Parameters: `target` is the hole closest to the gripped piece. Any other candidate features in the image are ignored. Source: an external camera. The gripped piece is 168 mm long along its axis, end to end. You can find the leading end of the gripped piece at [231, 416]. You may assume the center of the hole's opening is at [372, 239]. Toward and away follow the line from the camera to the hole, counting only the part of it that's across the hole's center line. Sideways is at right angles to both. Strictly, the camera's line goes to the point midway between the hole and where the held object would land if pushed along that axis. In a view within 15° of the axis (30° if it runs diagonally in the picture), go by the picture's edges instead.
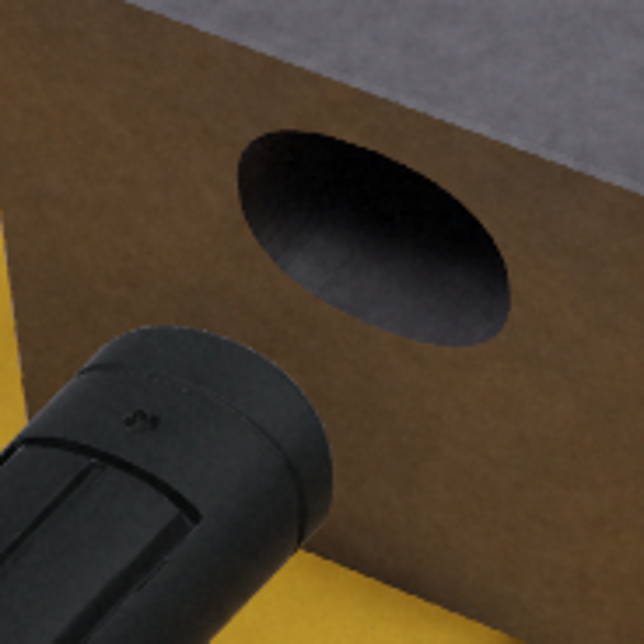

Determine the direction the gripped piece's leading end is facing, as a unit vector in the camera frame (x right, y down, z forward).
[0.54, -0.48, 0.69]
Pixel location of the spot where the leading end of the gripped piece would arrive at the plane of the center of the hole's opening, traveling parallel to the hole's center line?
[400, 209]
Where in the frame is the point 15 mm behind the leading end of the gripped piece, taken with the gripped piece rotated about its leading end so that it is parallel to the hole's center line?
[106, 569]
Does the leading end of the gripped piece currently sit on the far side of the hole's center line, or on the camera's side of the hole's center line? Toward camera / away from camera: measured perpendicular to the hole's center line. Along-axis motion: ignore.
Camera's side
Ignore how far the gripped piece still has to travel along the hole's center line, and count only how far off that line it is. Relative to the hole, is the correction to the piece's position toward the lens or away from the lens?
Away from the lens
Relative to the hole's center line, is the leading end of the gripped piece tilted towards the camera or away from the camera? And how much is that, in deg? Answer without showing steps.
8° away
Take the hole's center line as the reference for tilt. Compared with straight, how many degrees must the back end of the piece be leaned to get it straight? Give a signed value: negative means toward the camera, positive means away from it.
+8°
